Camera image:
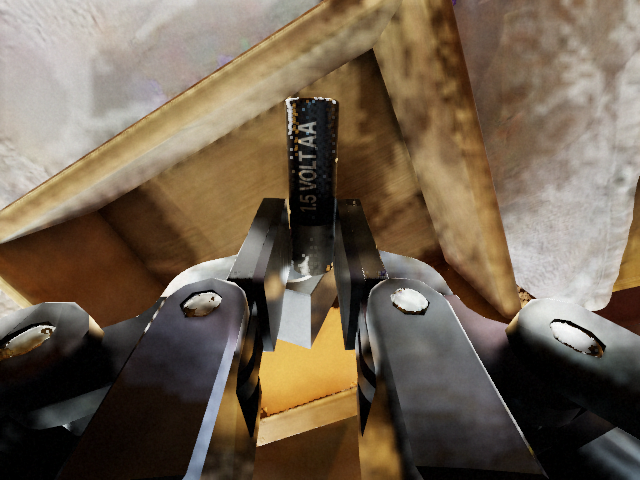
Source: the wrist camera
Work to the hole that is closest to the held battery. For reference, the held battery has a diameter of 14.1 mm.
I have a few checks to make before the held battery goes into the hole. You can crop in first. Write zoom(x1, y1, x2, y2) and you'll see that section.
zoom(190, 60, 440, 310)
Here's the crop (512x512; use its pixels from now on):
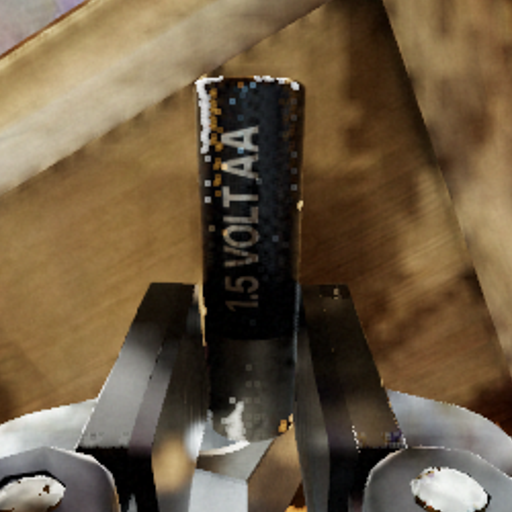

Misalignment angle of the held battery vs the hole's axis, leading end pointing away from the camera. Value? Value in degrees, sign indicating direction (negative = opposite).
-1.0

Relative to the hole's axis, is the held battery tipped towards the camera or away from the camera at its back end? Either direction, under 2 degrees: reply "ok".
ok

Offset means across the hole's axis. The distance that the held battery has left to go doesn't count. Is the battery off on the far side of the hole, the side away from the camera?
No

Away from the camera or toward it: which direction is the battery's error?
Toward the camera.

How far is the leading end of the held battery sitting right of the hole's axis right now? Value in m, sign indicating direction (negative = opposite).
0.0072

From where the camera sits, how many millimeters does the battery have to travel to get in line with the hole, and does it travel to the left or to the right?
7.2 mm, to the left
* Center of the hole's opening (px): [209, 425]
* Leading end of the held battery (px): [251, 427]
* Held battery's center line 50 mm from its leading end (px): [249, 85]
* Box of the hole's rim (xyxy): [166, 404, 251, 449]
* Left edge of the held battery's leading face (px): [210, 428]
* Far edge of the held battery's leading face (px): [249, 407]
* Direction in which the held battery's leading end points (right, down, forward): [-0.01, 0.91, 0.42]
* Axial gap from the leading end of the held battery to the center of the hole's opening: 0.0024 m
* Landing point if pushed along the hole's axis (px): [251, 439]
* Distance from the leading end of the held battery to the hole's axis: 0.0086 m
